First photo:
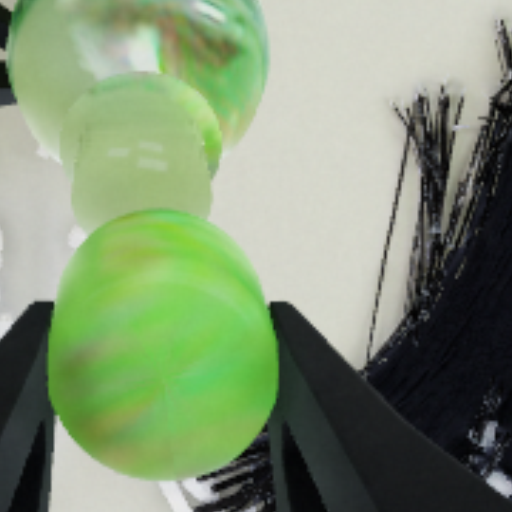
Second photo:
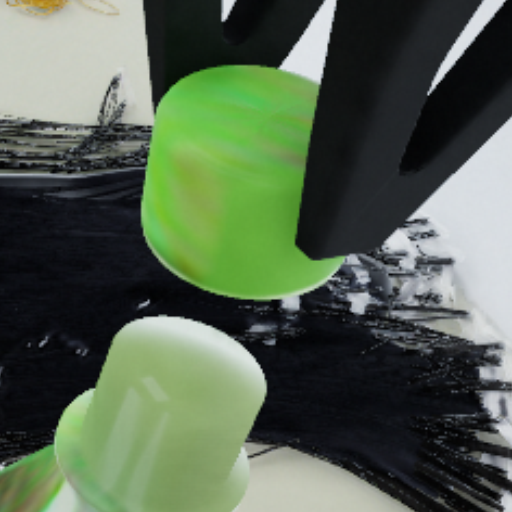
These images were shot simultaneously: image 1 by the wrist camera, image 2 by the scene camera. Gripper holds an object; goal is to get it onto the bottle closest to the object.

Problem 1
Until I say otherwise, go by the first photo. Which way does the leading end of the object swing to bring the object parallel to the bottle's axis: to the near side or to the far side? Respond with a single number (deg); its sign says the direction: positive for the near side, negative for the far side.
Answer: 15
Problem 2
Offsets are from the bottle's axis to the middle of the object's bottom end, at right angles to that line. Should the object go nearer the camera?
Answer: Yes
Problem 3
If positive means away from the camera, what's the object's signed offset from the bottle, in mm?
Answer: +3 mm
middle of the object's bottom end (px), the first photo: (159, 305)
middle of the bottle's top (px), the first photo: (141, 199)
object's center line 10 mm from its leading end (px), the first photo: (160, 339)
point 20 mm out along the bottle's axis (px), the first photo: (142, 276)
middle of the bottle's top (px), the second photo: (190, 365)
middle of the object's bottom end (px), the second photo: (245, 228)
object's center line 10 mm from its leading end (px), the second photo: (256, 172)
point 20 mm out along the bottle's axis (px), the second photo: (235, 256)
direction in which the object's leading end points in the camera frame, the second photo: [-0.17, 0.79, 0.58]
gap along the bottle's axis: 23 mm
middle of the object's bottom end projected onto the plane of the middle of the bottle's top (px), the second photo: (194, 351)
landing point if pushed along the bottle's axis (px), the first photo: (156, 213)
